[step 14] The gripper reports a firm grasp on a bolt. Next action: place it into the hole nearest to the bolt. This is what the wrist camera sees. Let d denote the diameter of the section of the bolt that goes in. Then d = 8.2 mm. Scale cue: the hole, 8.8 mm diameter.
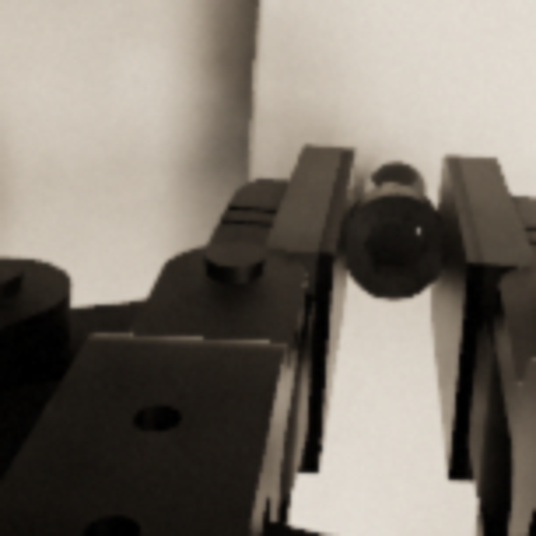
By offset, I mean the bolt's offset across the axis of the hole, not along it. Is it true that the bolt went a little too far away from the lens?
Yes
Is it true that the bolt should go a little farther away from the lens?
No
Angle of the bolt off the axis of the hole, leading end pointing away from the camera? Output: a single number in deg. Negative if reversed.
10
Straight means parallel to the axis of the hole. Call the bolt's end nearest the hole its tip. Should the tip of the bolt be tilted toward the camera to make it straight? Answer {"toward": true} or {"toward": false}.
{"toward": true}
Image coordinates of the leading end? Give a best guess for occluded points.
(390,210)
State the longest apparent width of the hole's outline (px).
59
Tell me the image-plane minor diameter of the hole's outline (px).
56
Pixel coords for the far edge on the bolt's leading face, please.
(392,238)
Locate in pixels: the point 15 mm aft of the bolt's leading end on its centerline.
(392,227)
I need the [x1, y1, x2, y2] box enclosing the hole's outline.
[366, 163, 424, 219]
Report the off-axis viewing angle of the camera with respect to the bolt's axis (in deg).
9
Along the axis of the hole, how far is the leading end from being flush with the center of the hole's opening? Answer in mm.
4.2 mm
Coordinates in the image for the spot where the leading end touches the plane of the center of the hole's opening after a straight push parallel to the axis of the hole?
(389,201)
